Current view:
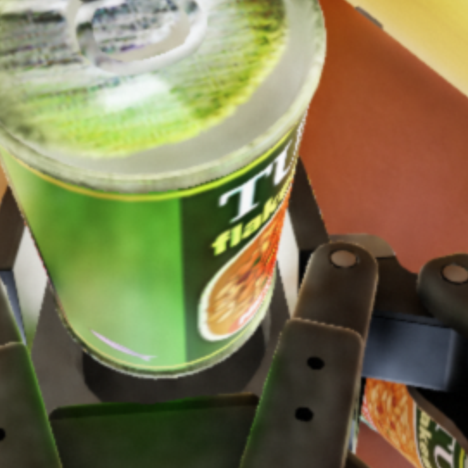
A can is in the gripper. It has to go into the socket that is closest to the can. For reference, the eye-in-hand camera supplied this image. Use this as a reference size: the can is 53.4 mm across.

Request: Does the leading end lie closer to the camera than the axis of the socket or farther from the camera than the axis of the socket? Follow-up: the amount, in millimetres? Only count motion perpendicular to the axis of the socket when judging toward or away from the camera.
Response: farther, 3 mm
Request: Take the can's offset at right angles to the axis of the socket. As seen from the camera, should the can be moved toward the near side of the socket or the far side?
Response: near
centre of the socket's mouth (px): [170, 317]
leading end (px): [164, 265]
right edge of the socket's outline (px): [268, 301]
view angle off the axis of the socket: 20°
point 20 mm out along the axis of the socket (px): [166, 290]
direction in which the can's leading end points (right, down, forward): [-0.05, 0.57, 0.82]
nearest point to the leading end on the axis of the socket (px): [164, 275]
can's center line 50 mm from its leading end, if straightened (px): [150, 157]
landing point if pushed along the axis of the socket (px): [170, 308]
